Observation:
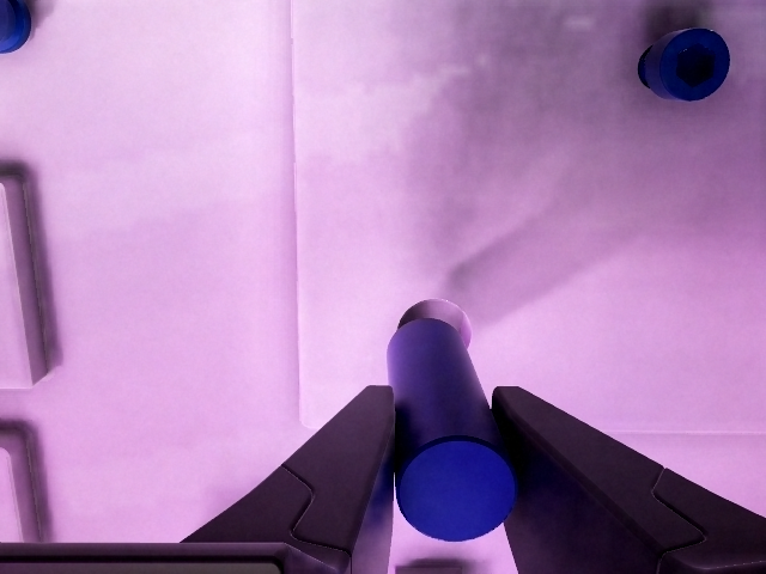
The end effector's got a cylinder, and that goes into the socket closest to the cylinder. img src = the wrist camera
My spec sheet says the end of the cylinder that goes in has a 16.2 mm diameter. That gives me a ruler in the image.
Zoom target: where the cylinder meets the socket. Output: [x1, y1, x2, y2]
[290, 220, 590, 520]
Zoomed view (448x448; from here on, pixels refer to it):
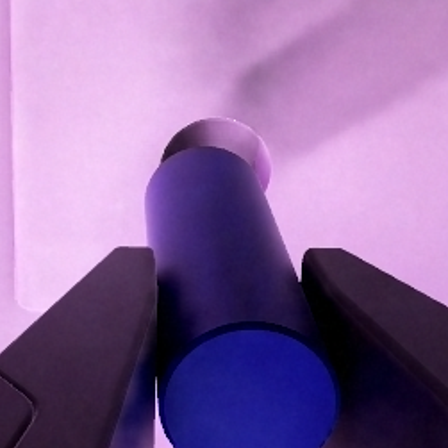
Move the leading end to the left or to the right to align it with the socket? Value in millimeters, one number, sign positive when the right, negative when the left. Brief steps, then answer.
Leading end at (203, 201), socket at (215, 171)
Gap along the axis ≈ 16.9 mm
Pushed straight in, it lands at (195, 159)
Its miss has a component of 16.8 px to the left
Scale that way ≈ 6.6 px/mm
Offset = 16.8 / 6.6 = 2.5 mm
So: +2.5
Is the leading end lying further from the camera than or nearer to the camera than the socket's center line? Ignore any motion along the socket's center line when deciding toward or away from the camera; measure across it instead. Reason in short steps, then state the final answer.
Leading end at (203, 201), socket at (215, 171)
Gap along the axis ≈ 16.9 mm
Pushed straight in, it lands at (195, 159)
Its miss has a component of 15.5 px nearer to the camera
Scale that way ≈ 6.2 px/mm
Offset = 15.5 / 6.2 = 2.5 mm
So: nearer
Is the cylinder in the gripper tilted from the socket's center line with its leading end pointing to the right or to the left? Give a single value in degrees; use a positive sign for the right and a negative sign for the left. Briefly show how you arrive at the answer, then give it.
Leading end at (203, 201)
30 mm back along its center line: (224, 306)
If it were straight, that would be at (224, 308)
The difference has a component of 0.5 px to the right
At about 9.43 px/mm, that's 0.5 / 9.43 = 0.1 mm
Its rear end leans asin(0.1 / 30) = 0° that way
So: 0
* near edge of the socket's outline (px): (204, 119)
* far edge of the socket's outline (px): (226, 221)
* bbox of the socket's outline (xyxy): [160, 118, 270, 222]
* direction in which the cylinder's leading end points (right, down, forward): [-0.01, -0.27, 0.96]
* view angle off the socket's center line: 21 degrees
